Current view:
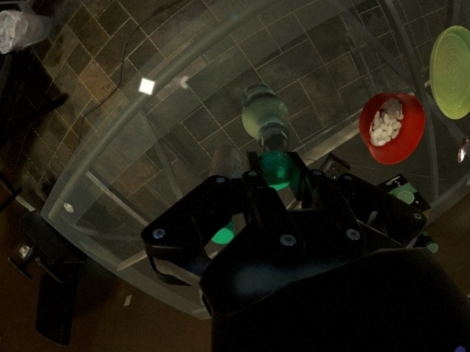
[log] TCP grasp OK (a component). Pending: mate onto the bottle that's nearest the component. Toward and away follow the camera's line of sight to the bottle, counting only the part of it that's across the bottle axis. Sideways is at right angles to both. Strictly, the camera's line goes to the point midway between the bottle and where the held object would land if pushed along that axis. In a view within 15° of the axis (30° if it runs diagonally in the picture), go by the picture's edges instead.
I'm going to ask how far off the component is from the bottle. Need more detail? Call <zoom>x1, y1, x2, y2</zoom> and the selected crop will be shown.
<zoom>210, 110, 310, 210</zoom>
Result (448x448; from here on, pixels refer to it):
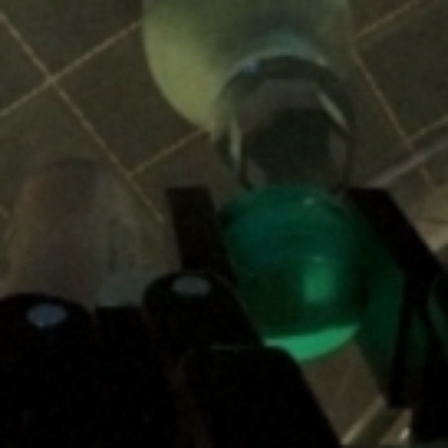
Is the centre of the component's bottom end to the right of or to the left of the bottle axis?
Left
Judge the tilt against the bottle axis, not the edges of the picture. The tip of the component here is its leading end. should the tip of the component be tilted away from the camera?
yes
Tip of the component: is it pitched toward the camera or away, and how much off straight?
Toward, 15°
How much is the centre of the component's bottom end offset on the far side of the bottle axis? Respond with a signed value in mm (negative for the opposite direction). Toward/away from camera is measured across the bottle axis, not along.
+9
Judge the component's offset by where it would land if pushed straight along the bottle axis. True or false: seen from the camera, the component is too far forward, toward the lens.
False
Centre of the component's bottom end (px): [278, 240]
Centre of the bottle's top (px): [296, 161]
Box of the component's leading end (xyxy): [200, 182, 353, 291]
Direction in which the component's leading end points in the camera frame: [-0.02, -0.75, 0.66]
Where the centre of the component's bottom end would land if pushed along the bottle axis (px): [272, 218]
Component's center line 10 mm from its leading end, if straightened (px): [286, 271]
